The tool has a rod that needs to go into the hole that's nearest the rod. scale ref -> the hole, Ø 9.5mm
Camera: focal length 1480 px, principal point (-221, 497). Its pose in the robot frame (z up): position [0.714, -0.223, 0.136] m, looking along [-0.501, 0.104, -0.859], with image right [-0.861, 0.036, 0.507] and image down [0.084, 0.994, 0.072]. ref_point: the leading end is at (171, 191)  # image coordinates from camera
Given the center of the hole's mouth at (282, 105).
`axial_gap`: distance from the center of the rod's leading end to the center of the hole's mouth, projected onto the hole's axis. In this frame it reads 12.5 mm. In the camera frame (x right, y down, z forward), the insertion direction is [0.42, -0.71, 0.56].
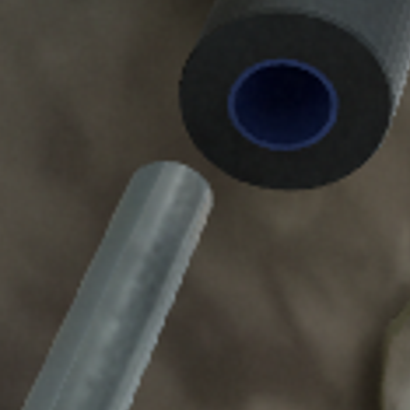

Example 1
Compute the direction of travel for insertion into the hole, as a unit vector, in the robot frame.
[-0.70, -0.64, -0.33]
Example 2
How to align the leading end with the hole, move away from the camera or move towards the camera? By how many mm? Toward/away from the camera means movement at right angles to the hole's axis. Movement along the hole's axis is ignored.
4.7 mm towards
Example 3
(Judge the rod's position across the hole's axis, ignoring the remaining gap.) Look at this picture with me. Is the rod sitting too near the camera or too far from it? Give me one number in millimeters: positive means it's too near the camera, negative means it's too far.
-4.7 mm
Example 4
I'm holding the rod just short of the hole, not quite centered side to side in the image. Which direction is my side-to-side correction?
Rightward.
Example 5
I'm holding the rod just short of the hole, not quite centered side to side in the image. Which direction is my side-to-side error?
Leftward.
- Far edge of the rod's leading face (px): (159, 221)
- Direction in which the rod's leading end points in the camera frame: [0.41, -0.72, 0.56]
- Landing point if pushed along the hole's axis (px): (203, 119)
